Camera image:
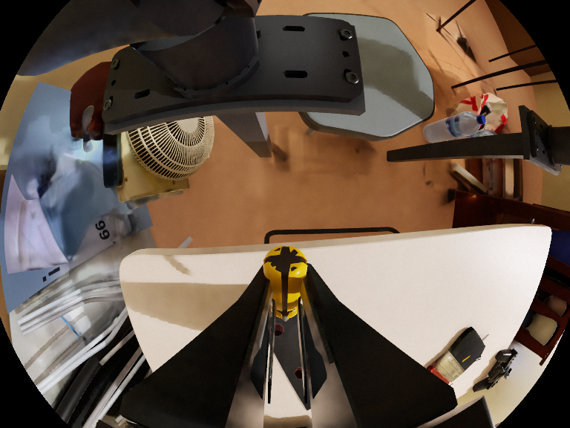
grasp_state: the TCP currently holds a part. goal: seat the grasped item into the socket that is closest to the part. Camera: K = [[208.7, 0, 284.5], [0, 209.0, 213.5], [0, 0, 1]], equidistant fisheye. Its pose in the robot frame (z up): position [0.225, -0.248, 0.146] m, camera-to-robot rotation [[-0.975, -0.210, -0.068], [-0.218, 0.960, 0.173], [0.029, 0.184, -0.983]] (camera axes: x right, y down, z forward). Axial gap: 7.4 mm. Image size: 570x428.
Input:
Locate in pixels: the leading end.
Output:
[285, 319]
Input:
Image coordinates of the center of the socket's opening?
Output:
[277, 330]
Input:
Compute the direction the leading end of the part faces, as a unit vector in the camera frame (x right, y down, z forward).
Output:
[0.00, 0.73, 0.68]
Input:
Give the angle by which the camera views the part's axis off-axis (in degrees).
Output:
18
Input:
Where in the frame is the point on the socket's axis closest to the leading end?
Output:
[276, 326]
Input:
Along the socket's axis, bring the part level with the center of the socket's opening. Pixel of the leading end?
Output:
[285, 322]
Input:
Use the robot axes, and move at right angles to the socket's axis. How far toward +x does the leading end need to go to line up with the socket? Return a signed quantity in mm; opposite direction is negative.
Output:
5
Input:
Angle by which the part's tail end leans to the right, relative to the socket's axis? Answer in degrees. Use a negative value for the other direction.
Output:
-1
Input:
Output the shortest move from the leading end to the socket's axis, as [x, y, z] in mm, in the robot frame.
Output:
[4.9, 3.9, 4.6]
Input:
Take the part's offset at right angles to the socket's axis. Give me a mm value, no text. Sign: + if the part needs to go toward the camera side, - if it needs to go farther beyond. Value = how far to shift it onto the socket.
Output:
5
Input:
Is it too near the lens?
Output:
No
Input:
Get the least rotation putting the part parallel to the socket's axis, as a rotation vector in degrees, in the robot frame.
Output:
[2, 0, 0]
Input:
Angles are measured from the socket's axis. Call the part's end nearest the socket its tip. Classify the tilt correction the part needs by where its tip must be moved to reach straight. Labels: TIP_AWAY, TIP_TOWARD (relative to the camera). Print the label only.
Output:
TIP_TOWARD
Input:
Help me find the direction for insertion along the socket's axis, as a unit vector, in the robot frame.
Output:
[-0.20, 0.84, -0.50]
